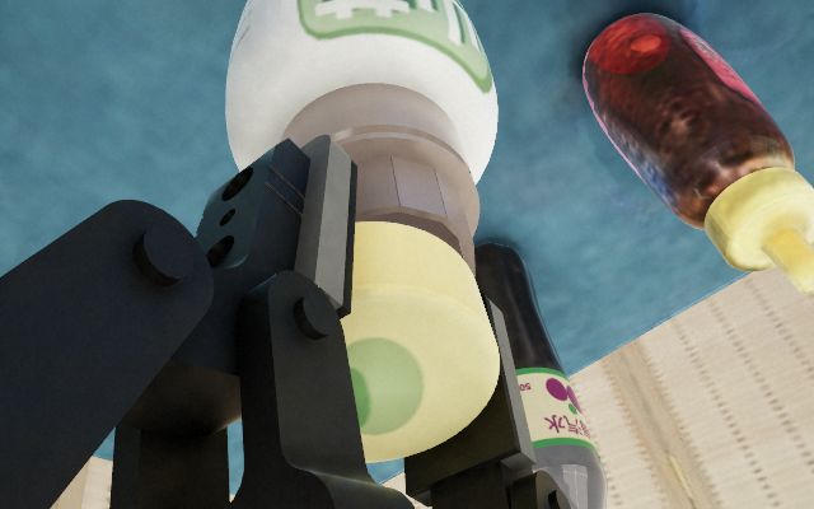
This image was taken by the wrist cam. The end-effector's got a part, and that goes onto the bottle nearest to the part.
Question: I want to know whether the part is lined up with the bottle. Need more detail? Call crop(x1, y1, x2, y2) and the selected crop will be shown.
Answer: crop(140, 110, 520, 490)
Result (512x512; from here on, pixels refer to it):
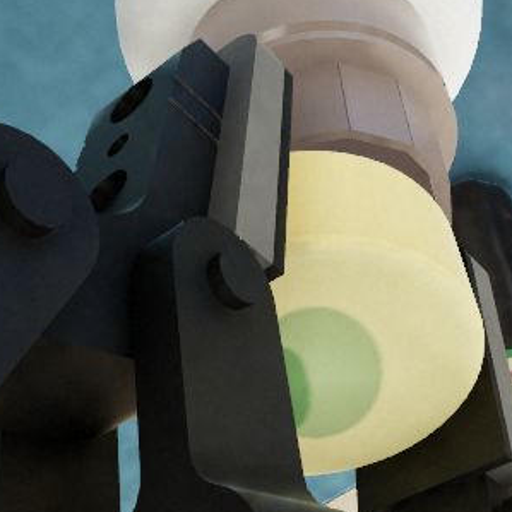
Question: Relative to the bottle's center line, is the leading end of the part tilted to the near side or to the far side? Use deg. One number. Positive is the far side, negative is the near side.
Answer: 7.3
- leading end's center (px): (304, 271)
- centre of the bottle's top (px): (331, 224)
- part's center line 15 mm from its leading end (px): (314, 357)
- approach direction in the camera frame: [-0.13, -0.70, 0.70]
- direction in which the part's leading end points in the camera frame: [-0.13, -0.61, 0.79]
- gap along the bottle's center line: 8 mm
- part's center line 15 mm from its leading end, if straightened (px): (315, 367)
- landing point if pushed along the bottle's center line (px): (299, 227)
